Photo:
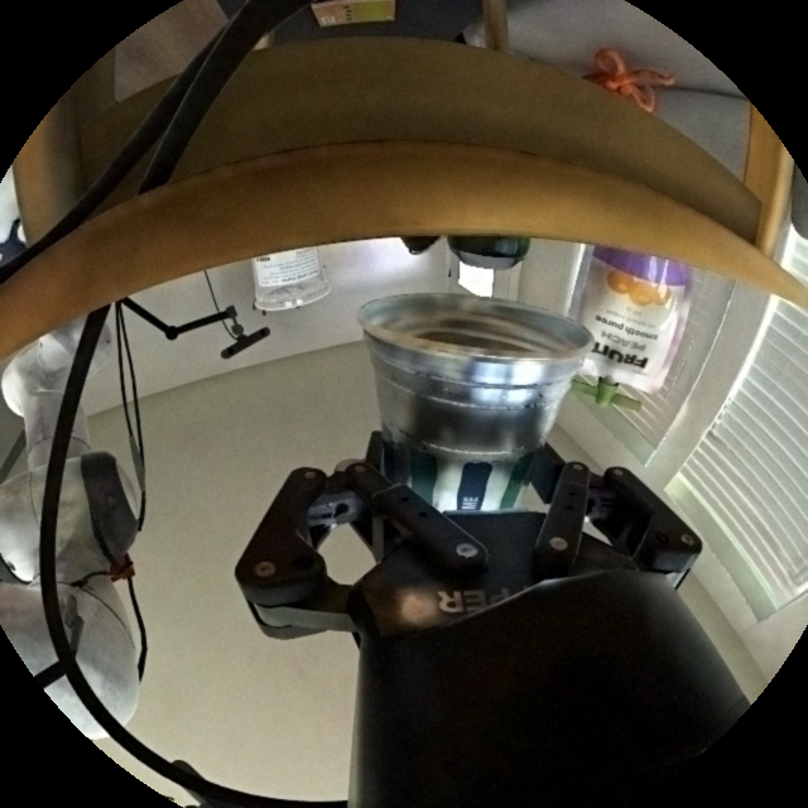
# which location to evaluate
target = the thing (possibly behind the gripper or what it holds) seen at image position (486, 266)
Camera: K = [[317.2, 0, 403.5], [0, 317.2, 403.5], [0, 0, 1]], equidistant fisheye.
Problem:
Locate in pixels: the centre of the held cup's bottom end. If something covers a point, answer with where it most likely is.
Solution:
(477, 311)

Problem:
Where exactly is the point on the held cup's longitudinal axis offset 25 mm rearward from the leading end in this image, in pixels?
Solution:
(470, 368)

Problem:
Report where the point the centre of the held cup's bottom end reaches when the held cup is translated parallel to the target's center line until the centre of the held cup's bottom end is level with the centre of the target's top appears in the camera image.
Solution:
(481, 266)

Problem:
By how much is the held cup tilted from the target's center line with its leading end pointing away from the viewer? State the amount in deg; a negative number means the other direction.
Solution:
11.3
